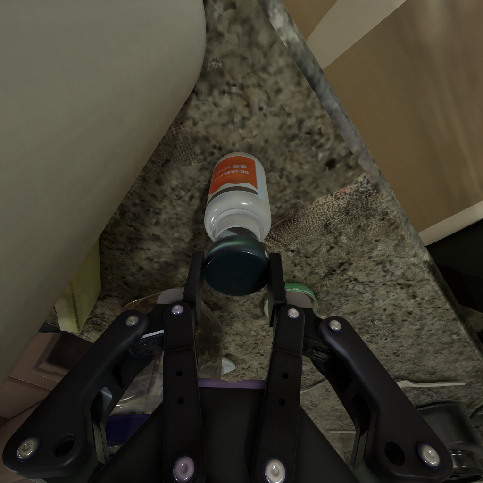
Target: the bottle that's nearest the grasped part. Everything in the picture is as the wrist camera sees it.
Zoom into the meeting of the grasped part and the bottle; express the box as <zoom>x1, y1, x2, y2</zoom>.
<zoom>180, 190, 300, 310</zoom>
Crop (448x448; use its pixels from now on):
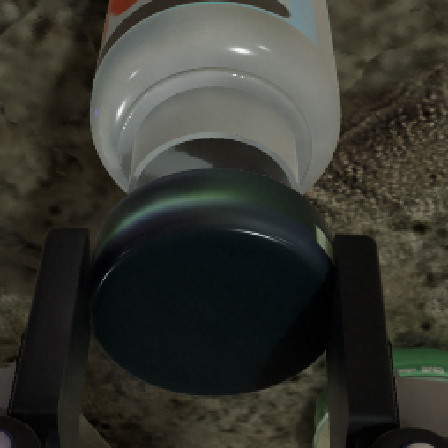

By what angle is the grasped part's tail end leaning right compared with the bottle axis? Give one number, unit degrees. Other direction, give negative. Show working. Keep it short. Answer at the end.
Leading end at (214, 260)
10 mm back along its center line: (214, 304)
If it were straight, that would be at (213, 303)
The difference has a component of 1.1 px right
At about 6.3 px/mm, that's 1.1 / 6.3 = 0.2 mm
Its tail end leans asin(0.2 / 10) = 1° that way, so its leading end points left
=> 1

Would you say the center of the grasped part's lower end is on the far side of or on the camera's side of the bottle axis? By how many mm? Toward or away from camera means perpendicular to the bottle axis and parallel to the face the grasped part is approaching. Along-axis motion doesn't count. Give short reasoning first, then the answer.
Leading end at (214, 260), bottle at (213, 201)
Gap along the axis ≈ 19.4 mm
Pushed straight on, it lands at (216, 186)
Its miss has a component of 15.4 px towards the camera
Scale that way ≈ 4.23 px/mm
Offset = 15.4 / 4.23 = 3.6 mm
=> 3.6 mm to the camera's side

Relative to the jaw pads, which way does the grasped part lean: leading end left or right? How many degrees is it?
2 degrees left

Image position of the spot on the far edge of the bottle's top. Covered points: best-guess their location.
(212, 265)

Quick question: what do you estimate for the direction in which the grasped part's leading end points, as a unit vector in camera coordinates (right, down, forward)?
[-0.01, -0.64, 0.76]

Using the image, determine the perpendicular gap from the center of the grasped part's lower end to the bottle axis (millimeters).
3.7
